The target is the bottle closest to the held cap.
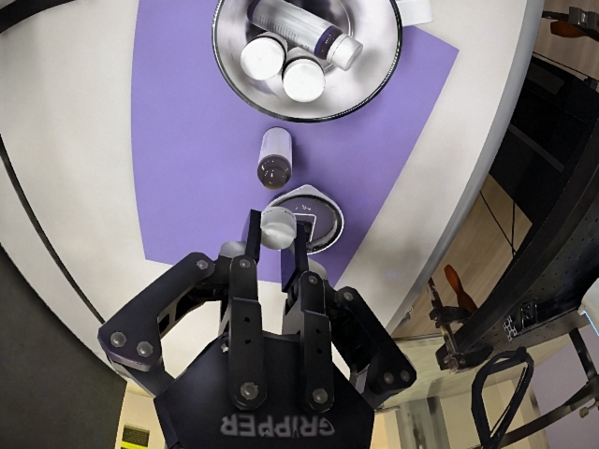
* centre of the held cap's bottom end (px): (277, 220)
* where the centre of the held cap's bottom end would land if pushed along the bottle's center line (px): (278, 186)
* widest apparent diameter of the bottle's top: 24 px
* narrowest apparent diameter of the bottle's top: 20 px
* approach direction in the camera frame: [-0.03, -0.66, 0.75]
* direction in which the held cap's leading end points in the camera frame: [-0.04, -0.68, 0.73]

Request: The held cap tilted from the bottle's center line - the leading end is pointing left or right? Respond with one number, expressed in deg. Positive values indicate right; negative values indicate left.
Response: 0
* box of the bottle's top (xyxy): [261, 169, 285, 190]
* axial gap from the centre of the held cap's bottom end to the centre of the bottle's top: 35 mm
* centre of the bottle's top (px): (273, 180)

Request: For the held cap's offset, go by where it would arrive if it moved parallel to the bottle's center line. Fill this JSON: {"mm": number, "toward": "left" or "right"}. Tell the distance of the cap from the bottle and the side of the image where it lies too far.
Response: {"mm": 3, "toward": "right"}

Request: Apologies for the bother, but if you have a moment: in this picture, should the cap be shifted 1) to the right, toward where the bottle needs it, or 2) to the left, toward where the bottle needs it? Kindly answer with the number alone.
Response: 2
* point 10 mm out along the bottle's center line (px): (273, 188)

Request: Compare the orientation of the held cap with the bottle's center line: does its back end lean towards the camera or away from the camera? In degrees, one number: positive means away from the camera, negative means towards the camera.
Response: 1

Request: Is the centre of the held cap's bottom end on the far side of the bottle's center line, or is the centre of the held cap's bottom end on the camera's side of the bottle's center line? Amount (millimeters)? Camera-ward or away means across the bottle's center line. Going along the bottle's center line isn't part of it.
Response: far side, 5 mm

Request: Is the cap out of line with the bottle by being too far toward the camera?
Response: No
